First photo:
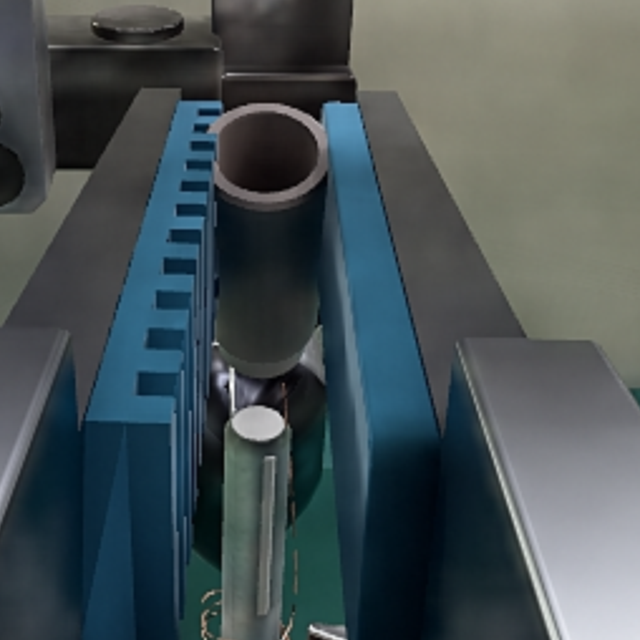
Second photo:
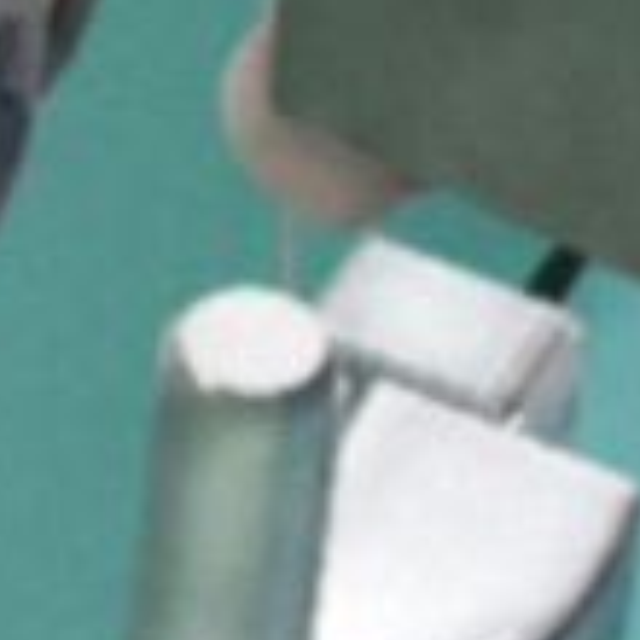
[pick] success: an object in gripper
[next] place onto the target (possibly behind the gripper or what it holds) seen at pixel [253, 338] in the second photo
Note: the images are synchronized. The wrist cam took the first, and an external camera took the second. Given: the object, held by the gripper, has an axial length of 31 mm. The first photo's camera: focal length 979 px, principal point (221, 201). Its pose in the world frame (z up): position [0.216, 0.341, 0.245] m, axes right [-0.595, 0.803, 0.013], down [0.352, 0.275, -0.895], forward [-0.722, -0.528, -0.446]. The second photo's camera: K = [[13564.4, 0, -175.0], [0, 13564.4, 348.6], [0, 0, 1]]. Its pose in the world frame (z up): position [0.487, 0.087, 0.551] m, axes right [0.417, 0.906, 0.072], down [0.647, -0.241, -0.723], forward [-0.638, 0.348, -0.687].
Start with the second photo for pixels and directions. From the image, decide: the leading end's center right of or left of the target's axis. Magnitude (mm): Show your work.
Leading end at (322, 128), target at (253, 338)
Gap along the axis ≈ 12.5 mm
Pushed straight on, it lands at (292, 355)
Its miss has a component of 40.6 px right
Scale that way ≈ 24.71 px/mm
Offset = 40.6 / 24.71 = 1.6 mm
Answer: 1.6 mm right

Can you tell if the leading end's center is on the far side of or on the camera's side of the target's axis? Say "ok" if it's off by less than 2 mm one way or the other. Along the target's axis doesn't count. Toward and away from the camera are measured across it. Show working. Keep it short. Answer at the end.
The second photo: leading end at (322, 128), target at (253, 338)
The first photo: leading end at (261, 338), target at (258, 422)
Let g be the gap along the axis, d the offset away from the second photo's camera, and s the offset to the right in the second photo
s ≈ 1.6 mm
In the second photo it looks 8.6 mm out along the axis: 0.73 g + 0.68 d = 8.6
In the first photo it looks 0.0 mm across the axis (right is positive): 0.9 d + 0.43 s = 0.0
Solving: g = 12.5 mm, d = -0.8 mm
Answer: ok

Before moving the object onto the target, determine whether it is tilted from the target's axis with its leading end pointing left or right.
Left

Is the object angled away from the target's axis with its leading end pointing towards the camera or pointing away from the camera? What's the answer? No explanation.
Away
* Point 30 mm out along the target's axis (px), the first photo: (267, 178)
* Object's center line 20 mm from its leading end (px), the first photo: (263, 227)
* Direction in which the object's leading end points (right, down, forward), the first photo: [0.02, 0.60, 0.80]
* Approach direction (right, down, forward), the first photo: [-0.01, 0.89, 0.45]
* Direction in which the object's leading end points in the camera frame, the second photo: [-0.44, 0.45, 0.77]
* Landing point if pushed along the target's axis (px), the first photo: (258, 433)
